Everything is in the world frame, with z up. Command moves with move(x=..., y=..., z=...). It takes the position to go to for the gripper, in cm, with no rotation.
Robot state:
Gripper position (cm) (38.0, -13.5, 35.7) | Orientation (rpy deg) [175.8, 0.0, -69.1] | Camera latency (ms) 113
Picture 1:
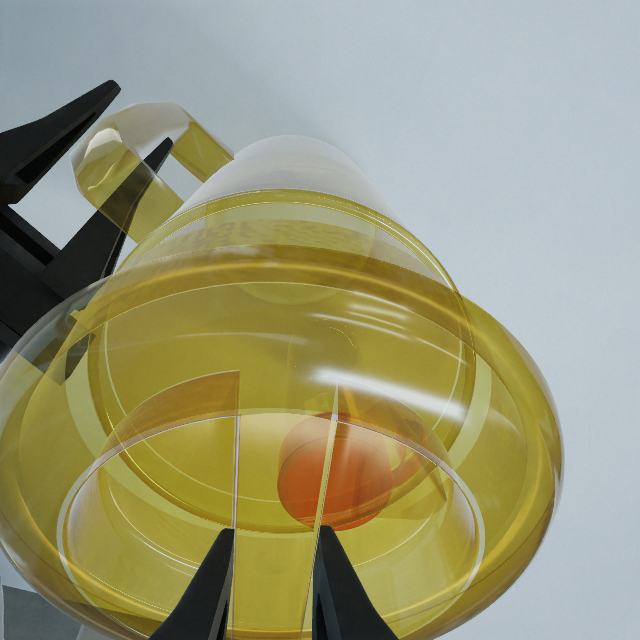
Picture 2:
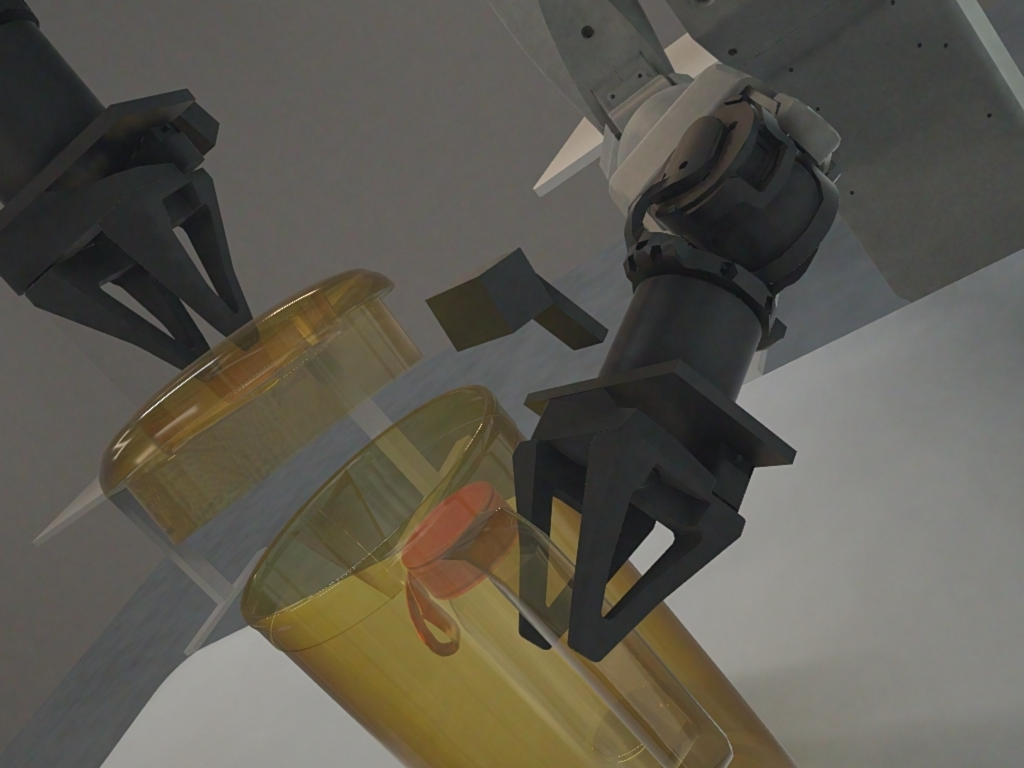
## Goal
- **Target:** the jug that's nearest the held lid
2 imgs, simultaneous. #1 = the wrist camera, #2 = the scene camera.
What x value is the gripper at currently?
38.0 cm
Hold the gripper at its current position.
move(x=38.0, y=-13.5, z=35.7)
